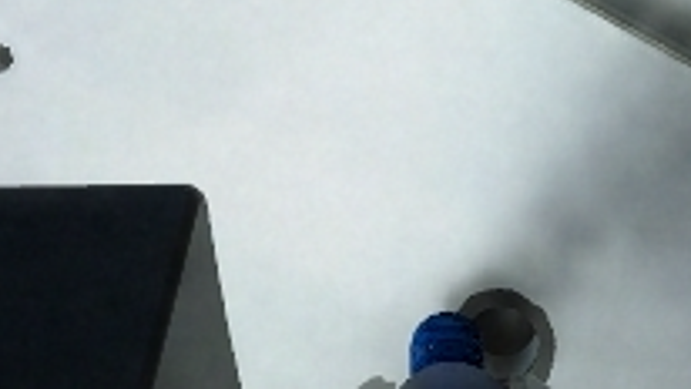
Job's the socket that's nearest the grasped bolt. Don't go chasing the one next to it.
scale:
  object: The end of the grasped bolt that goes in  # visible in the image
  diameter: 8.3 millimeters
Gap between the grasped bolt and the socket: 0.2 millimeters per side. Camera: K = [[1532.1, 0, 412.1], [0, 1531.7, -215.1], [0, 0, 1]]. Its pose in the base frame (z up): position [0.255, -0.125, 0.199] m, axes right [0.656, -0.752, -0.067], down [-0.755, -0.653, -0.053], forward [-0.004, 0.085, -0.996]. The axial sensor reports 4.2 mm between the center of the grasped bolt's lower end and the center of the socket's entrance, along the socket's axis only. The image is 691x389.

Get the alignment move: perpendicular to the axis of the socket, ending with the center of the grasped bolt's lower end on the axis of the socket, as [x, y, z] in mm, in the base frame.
[3.2, -5.4, 0.0]
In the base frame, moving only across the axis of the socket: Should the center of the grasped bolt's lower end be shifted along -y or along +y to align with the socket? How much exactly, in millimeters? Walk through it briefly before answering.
Move right ≈ 6.2 mm, along [0.59, -0.81, 0.00]
Move farther from the camera ≈ 0.6 mm, along [-0.81, -0.59, 0.00]
y: 6.2 × -0.81 + 0.6 × -0.59 = -5.4 mm
=> 5.4 mm -y
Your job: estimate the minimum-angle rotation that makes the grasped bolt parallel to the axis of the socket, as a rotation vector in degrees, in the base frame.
[-6, 1, 0]
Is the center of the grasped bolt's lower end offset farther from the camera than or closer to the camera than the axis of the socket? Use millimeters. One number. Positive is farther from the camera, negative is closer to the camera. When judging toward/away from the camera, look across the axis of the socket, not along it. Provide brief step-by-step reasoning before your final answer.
Leading end at [446, 345], socket at [500, 345]
Gap along the axis ≈ 4.2 mm
Pushed straight in, it lands at [448, 334]
Its miss has a component of 5.2 px closer to the camera
Scale that way ≈ 8.66 px/mm
Offset = 5.2 / 8.66 = 0.6 mm
=> -0.6
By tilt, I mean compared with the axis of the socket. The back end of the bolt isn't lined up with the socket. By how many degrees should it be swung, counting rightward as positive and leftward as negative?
-4°
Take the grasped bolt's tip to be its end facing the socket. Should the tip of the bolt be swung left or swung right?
It should be swung right.
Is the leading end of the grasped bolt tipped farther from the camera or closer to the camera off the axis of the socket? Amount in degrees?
4 degrees closer
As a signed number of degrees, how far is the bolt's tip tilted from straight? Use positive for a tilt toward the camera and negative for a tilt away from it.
+4°
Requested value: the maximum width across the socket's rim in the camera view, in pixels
77
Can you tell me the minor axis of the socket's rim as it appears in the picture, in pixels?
75
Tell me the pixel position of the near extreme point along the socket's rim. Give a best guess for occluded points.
[504, 306]
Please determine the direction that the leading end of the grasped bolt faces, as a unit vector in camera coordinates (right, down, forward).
[0.00, -0.03, 1.00]
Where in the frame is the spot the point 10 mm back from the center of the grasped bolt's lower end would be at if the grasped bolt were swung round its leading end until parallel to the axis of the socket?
[442, 374]
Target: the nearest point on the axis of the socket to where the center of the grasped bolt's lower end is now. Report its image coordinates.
[500, 356]
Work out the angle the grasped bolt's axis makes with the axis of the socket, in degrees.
6
